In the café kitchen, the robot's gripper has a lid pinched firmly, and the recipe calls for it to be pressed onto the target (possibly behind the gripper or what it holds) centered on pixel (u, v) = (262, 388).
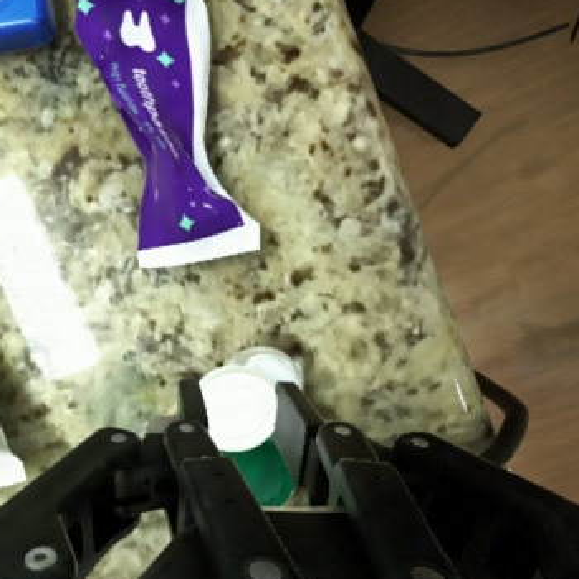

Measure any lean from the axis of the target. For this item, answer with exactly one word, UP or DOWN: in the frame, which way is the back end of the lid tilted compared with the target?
DOWN

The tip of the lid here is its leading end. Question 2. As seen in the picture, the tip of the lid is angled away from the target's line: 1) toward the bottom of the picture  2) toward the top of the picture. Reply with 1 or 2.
2

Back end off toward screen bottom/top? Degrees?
Toward screen bottom, 11°

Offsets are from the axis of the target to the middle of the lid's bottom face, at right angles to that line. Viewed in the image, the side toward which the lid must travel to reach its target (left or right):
Right

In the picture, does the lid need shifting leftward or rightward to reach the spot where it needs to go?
It needs shifting rightward.

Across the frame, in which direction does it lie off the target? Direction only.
left

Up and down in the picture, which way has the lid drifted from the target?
Down

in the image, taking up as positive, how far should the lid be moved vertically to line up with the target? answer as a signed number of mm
+4.7 mm
